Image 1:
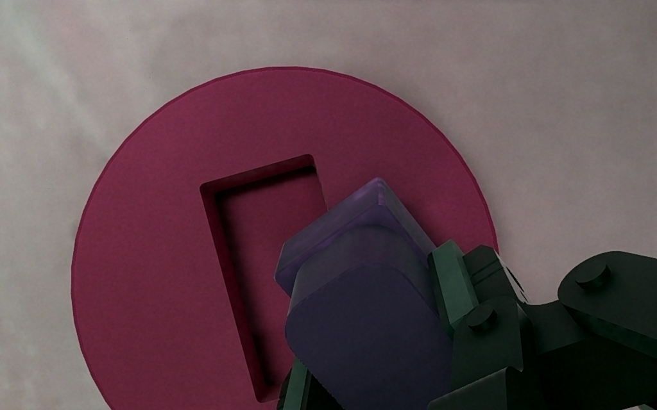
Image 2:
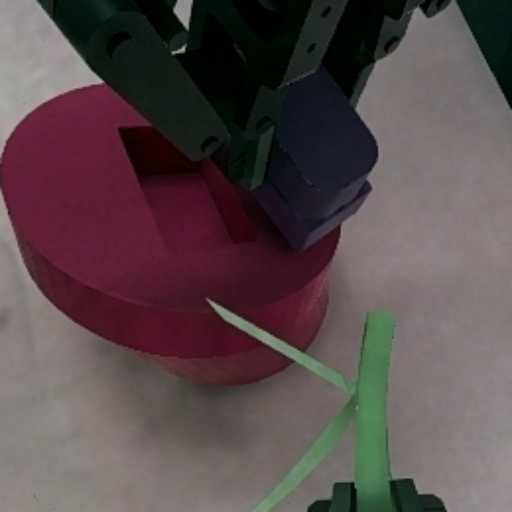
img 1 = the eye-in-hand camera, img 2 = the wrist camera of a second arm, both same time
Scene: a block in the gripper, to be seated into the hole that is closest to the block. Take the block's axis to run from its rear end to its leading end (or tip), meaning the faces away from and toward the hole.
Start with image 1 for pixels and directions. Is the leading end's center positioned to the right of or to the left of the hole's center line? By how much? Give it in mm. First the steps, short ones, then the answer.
Leading end at (402, 300), hole at (285, 276)
Gap along the axis ≈ 19.2 mm
Pushed straight in, it lands at (395, 296)
Its miss has a component of 110.0 px to the right
Scale that way ≈ 3.43 px/mm
Offset = 110.0 / 3.43 = 32.1 mm
Answer: Right, 32.1 mm

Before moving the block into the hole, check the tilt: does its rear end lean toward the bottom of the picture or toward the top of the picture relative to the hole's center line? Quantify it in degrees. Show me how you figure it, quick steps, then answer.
Leading end at (402, 300)
30 mm back along its center line: (410, 366)
If it were straight, that would be at (417, 309)
The difference has a component of 58.8 px toward the bottom of the picture
At about 4.7 px/mm, that's 58.8 / 4.7 = 12.5 mm
Its rear end leans asin(12.5 / 30) = 25° that way, so its leading end points toward the top of the picture
Answer: Down, 25°

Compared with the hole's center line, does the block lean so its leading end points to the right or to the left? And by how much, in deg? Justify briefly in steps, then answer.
Leading end at (402, 300)
30 mm back along its center line: (410, 366)
If it were straight, that would be at (417, 309)
The difference has a component of 6.6 px to the left
At about 4.65 px/mm, that's 6.6 / 4.65 = 1.4 mm
Its rear end leans asin(1.4 / 30) = 3° that way, so its leading end points to the right
Answer: Right, 3°

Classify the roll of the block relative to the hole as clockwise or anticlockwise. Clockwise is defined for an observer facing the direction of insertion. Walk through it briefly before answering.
Across its leading end, its midline runs from (354, 331) to (452, 268)
Matched to the hole, that would run from (344, 314) to (461, 286)
So it's rolled about 21° anticlockwise
Answer: Anticlockwise

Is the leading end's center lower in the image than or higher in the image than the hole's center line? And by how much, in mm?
Lower, 5.8 mm
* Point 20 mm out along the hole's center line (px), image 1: (279, 278)
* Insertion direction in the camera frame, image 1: [0.01, 0.08, 1.00]
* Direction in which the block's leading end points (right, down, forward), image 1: [0.05, -0.34, 0.94]
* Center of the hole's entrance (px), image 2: (186, 183)
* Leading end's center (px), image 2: (277, 162)
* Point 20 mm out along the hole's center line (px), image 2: (188, 136)
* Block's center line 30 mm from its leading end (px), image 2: (291, 115)
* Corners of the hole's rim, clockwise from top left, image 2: (116, 127), (203, 125), (259, 241), (167, 252)
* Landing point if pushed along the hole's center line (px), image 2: (269, 203)

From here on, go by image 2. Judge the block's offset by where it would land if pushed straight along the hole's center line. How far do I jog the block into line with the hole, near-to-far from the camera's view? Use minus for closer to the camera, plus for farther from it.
+1.2 mm

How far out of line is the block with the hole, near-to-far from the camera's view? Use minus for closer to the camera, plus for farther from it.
-1.2 mm

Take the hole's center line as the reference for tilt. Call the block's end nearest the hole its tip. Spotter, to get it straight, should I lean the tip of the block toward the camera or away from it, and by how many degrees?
Toward the camera, 25°

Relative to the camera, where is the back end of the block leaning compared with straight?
Toward the camera

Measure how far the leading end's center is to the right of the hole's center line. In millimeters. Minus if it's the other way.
32.5
